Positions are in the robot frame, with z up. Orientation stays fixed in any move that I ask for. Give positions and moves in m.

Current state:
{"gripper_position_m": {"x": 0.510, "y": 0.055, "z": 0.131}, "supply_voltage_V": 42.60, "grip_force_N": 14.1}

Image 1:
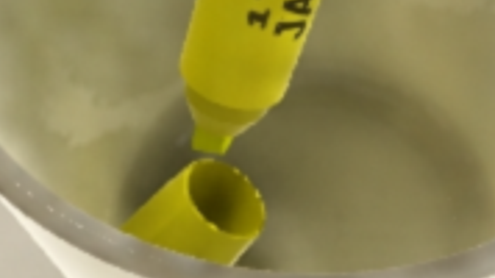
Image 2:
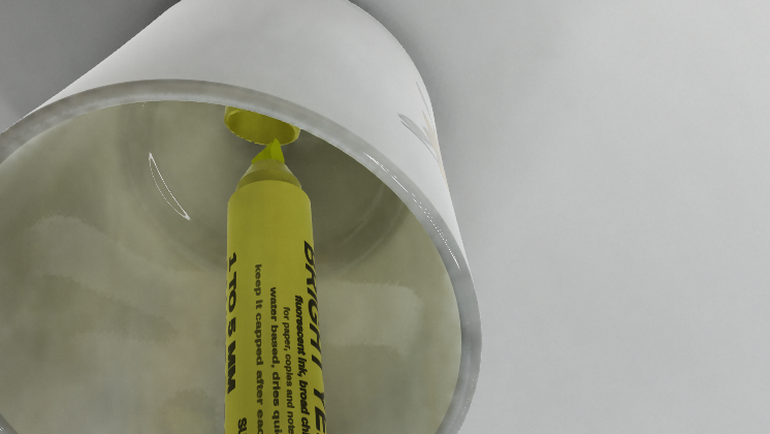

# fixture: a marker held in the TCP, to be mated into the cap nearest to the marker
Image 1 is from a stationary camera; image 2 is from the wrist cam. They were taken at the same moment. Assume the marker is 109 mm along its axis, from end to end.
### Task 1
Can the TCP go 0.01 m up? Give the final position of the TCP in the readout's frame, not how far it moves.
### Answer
{"x": 0.510, "y": 0.055, "z": 0.141}
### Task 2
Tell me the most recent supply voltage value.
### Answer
42.60 V
